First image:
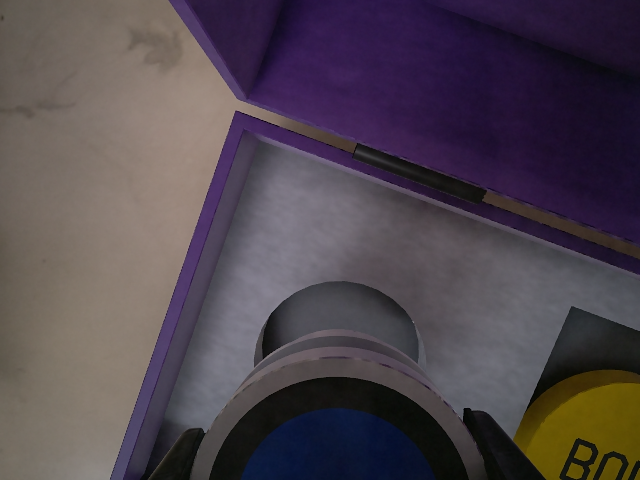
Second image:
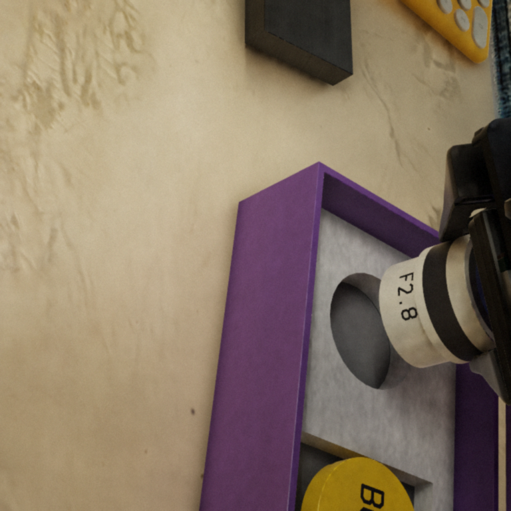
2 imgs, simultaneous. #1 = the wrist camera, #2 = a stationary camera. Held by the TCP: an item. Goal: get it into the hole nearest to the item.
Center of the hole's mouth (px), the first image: [339, 366]
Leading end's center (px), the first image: [338, 418]
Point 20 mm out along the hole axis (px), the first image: [338, 391]
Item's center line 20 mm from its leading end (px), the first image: [338, 448]
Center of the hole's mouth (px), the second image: [373, 330]
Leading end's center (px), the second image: [410, 315]
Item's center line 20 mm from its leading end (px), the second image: [447, 304]
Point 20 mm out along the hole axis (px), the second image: [404, 319]
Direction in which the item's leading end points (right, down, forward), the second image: [-0.74, 0.27, 0.61]
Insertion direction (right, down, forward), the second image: [-0.65, 0.29, 0.70]
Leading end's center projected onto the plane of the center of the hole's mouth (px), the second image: [366, 330]
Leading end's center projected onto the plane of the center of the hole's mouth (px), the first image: [339, 379]

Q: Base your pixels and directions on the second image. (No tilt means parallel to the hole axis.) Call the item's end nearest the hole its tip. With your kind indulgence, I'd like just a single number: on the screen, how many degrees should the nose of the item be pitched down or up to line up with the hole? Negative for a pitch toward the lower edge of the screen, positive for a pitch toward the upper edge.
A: -2°

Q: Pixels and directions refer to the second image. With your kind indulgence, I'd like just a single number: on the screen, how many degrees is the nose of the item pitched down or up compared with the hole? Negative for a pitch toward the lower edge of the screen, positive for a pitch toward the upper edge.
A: +2°

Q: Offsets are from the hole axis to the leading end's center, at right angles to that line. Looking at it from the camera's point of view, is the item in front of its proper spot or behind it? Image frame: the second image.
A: front

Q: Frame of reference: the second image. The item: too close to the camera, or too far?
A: Too close

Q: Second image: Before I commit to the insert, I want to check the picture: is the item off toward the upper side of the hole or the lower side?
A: It's off toward the upper side in the picture.

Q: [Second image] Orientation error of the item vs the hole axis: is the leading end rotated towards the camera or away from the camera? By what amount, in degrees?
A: 7° towards

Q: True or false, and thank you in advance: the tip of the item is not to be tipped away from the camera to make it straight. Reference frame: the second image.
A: False
